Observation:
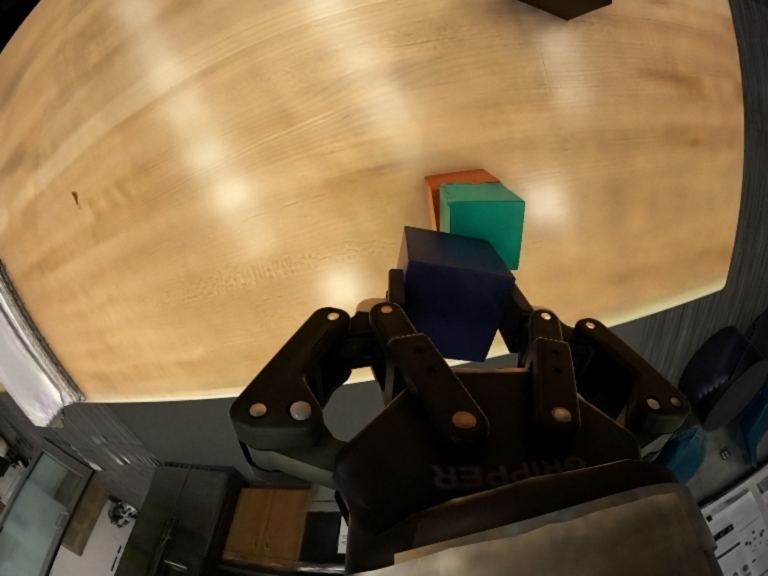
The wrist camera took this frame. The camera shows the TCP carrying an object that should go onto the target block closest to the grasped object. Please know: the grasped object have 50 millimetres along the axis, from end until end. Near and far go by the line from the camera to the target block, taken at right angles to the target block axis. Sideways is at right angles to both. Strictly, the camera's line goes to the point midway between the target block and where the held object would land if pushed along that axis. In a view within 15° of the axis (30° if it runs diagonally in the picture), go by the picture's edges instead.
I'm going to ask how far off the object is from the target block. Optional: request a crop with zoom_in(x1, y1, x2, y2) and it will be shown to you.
zoom_in(310, 80, 610, 380)
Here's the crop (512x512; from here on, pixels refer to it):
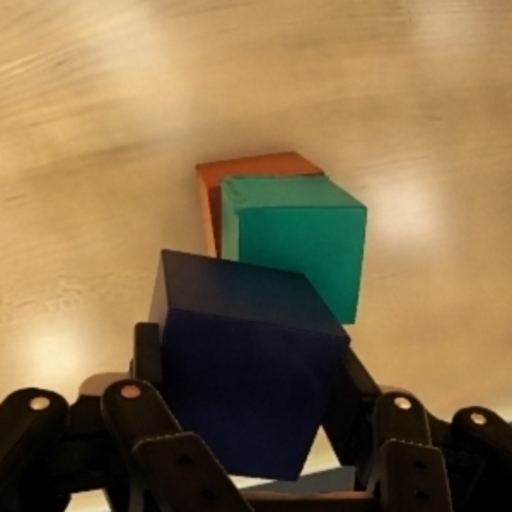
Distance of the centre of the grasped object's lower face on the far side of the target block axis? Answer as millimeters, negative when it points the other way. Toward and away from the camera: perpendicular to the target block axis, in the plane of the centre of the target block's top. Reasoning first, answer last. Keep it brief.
Leading end at (219, 327), target block at (299, 269)
Gap along the axis ≈ 1.9 mm
Pushed straight on, it lands at (218, 324)
Its miss has a component of 17.4 px away from the camera
Scale that way ≈ 2.62 px/mm
Offset = 17.4 / 2.62 = 6.6 mm
Answer: +6.6
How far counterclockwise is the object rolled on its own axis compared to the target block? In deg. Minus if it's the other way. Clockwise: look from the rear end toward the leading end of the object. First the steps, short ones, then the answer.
Across its leading end, its midline runs from (148, 316) to (286, 337)
Matched to the target block, that would run from (147, 330) to (288, 324)
So it's rolled about 12° clockwise
Answer: -12
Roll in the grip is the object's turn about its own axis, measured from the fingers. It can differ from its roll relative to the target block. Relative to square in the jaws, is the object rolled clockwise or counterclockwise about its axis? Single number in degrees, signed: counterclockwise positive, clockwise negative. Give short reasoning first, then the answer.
Across its leading end, its midline runs from (148, 316) to (286, 337)
Square in the fingers, that would run from (147, 323) to (287, 331)
So it's rolled about 6° clockwise
Answer: -6
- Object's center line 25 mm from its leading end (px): (228, 361)
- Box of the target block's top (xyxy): [232, 205, 368, 330]
